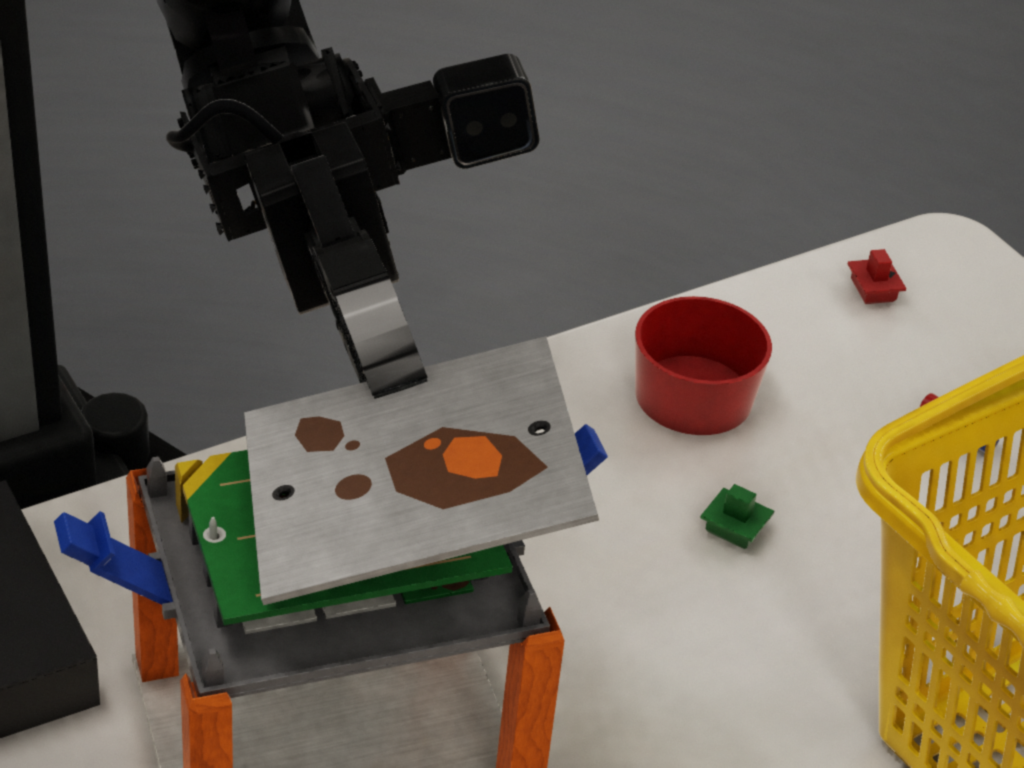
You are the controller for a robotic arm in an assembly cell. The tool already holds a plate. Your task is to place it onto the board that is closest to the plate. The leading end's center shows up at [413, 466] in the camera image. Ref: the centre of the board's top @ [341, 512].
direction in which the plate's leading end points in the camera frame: [0.19, 0.77, 0.61]
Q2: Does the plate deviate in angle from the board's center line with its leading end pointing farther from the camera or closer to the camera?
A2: closer
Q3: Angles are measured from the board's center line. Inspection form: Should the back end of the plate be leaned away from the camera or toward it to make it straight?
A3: The back end should be leaned 3° toward the camera.
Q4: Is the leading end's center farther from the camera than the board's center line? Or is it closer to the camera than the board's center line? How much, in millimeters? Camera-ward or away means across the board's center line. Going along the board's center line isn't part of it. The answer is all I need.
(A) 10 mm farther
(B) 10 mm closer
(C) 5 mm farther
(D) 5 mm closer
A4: D
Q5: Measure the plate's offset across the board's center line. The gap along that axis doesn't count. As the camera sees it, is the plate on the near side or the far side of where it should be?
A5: the near side
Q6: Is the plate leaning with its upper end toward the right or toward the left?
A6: Its upper end is leaning toward the left.
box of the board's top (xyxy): [185, 420, 511, 615]
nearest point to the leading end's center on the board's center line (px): [343, 456]
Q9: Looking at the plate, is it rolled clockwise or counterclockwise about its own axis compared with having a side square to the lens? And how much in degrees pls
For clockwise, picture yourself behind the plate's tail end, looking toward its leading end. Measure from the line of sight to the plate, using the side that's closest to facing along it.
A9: clockwise, 4°
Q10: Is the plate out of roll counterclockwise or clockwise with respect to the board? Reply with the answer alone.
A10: clockwise
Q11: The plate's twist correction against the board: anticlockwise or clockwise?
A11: The twist correction is anticlockwise.
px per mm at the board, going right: 2.3
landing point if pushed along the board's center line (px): [409, 523]
